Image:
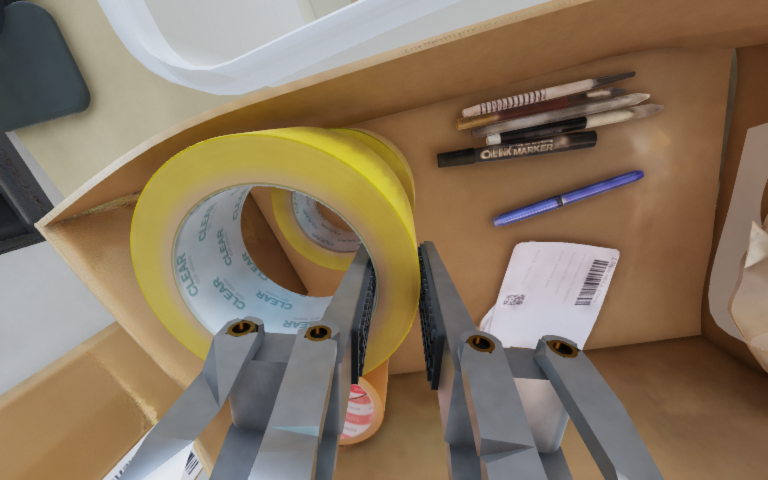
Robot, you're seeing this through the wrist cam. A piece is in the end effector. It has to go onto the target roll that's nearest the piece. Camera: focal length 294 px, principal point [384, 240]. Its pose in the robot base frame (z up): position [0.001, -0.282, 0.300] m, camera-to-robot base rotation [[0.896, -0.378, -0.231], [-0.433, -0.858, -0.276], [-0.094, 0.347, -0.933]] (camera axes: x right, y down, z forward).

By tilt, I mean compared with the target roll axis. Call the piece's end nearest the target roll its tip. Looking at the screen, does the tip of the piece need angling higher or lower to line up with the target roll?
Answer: Lower
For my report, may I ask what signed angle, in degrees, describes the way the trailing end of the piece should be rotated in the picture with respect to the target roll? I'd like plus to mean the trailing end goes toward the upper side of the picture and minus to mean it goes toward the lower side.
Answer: +3°
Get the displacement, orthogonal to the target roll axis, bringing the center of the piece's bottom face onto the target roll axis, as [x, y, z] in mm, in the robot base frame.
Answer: [-1.0, -0.8, 0.0]
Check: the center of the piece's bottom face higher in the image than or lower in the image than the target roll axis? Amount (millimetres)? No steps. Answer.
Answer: higher, 1.2 mm
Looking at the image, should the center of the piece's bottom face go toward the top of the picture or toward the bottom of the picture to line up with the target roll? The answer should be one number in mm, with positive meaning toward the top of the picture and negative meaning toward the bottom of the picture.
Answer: -1.2
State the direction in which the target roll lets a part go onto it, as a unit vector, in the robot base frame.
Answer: [0.00, 0.00, -1.00]
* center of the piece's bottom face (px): [314, 232]
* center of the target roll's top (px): [341, 205]
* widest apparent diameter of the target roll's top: 149 px
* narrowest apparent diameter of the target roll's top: 138 px
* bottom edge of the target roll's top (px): [344, 271]
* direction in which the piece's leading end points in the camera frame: [0.05, -0.39, 0.92]
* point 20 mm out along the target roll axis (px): [335, 211]
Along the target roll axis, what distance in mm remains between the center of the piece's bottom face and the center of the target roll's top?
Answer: Can't tell exactly at this size: probably 53 to 79 mm. A closer look would settle it.
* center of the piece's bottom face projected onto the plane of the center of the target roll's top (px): [342, 204]
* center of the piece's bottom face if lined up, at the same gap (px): [313, 234]
